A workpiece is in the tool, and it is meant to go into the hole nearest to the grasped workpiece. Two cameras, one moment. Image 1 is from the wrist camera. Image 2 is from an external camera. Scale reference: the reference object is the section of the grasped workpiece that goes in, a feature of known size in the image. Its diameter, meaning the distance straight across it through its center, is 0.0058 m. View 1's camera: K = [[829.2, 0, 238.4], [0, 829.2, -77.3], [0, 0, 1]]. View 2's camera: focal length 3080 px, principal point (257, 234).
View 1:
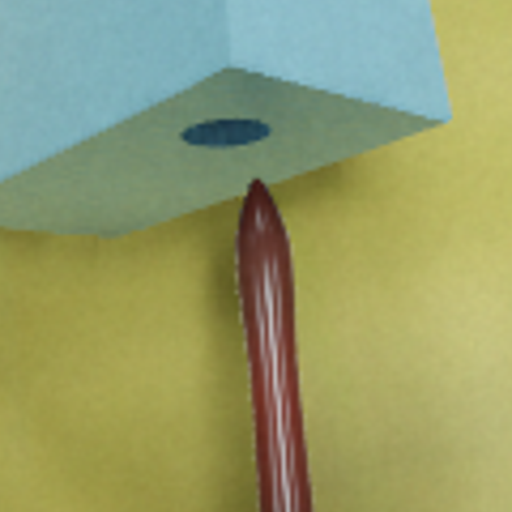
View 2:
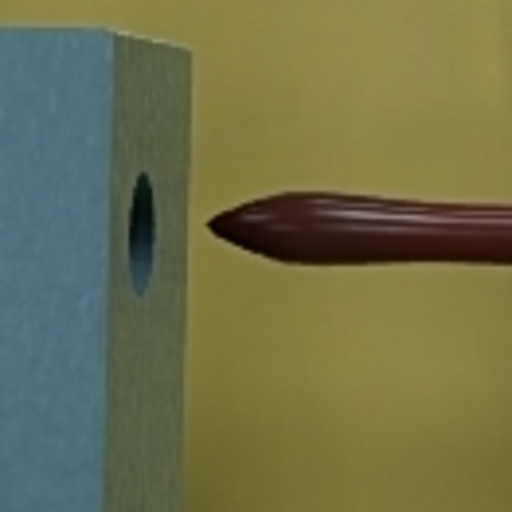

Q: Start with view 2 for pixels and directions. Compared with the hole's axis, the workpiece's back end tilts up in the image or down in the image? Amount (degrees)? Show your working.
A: Leading end at (204, 224)
20 mm back along its center line: (464, 233)
If it were straight, that would be at (463, 232)
The difference has a component of 1.5 px down in the image
At about 13.16 px/mm, that's 1.5 / 13.16 = 0.1 mm
Its back end leans asin(0.1 / 20) = 0° that way
Answer: 0°
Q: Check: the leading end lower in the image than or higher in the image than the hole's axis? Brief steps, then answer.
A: Leading end at (204, 224), hole at (142, 234)
Gap along the axis ≈ 4.3 mm
Pushed straight in, it lands at (150, 223)
Its miss has a component of 11.4 px up in the image
Scale that way ≈ 13.03 px/mm
Offset = 11.4 / 13.03 = 0.9 mm
Answer: higher
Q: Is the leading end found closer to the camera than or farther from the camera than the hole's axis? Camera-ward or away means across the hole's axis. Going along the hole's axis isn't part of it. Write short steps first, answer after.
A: View 2: leading end at (204, 224), hole at (142, 234)
View 1: leading end at (256, 176), hole at (226, 133)
Let g be the gap along the axis, d the offset away from view 2's camera, and s the offset downward in view 2
s ≈ -0.9 mm
In view 2 it looks 4.8 mm out along the axis: 0.98 g + 0.2 d = 4.8
In view 1 it looks 2.9 mm across the axis (right is positive): 0.74 d - 0.67 s = 2.9
Solving: g = 4.3 mm, d = 3.1 mm
Answer: farther
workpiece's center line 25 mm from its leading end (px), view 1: (282, 461)
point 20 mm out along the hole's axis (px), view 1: (238, 346)
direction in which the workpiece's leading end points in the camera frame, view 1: [-0.08, -0.86, 0.50]
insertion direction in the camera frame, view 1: [-0.06, -0.85, 0.52]
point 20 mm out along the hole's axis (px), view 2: (402, 242)
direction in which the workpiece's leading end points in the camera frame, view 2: [-0.99, -0.03, 0.13]
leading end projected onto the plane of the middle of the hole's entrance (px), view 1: (253, 136)
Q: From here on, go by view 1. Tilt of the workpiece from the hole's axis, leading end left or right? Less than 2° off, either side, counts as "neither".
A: neither
